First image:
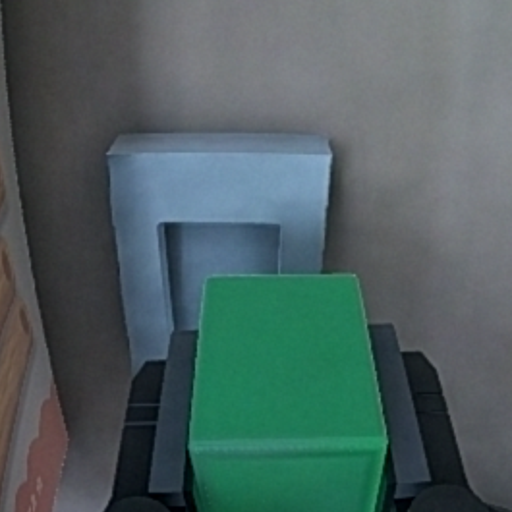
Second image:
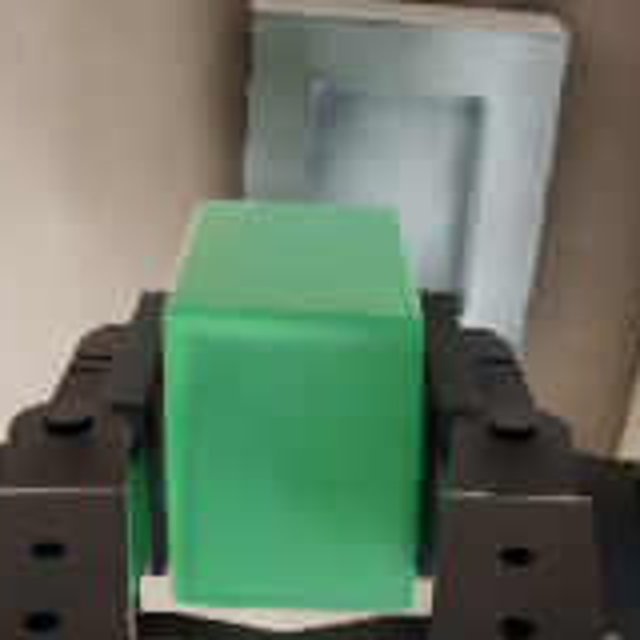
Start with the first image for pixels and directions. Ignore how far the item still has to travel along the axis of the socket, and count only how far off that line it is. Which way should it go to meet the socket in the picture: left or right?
Left

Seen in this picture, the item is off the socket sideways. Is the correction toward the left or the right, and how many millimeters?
Toward the left, 14.1 mm

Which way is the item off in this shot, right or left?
It's off to the right.

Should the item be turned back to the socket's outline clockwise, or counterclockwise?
clockwise

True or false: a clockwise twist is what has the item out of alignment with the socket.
False

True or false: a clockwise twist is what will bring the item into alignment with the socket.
True

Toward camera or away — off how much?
7.5 mm toward the camera.

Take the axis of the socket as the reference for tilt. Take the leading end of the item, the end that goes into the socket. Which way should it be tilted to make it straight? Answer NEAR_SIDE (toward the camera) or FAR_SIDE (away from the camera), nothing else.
FAR_SIDE

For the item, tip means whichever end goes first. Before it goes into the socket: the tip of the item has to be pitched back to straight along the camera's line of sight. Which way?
Away from the lens

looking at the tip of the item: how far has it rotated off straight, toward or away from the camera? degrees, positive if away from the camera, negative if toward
-6°
